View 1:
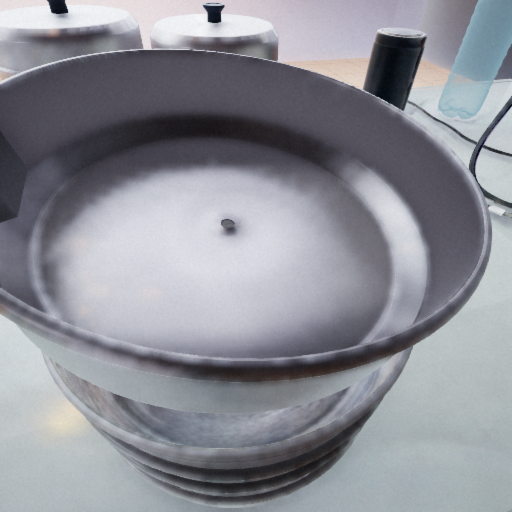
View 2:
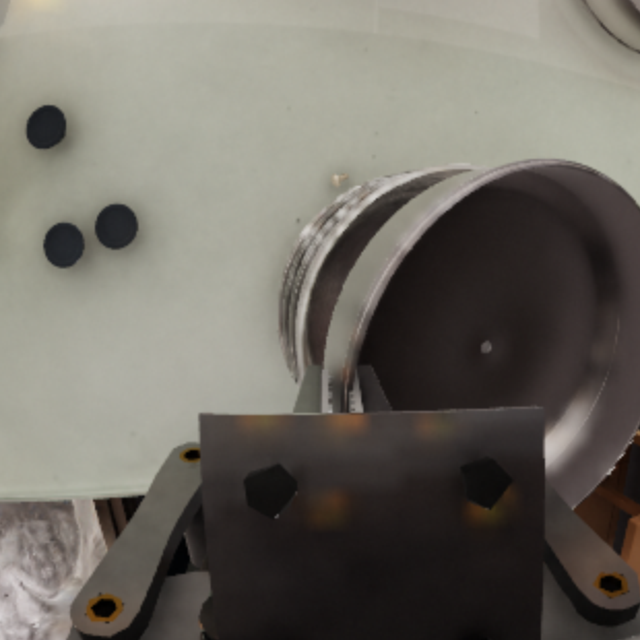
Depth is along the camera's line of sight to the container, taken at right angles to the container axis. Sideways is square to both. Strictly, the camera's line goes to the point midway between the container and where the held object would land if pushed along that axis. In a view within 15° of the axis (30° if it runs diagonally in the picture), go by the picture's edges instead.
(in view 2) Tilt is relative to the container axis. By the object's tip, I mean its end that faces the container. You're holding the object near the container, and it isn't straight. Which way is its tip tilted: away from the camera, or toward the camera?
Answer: toward

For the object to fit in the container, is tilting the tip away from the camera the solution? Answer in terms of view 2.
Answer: Yes

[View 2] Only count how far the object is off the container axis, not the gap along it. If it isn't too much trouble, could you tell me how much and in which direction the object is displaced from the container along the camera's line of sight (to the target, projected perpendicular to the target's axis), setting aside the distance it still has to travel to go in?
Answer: 2 mm toward the camera

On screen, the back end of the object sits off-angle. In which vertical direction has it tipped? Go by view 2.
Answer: Down

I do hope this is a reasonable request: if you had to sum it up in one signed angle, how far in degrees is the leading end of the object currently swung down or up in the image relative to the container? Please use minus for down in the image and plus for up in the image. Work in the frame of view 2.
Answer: +2°
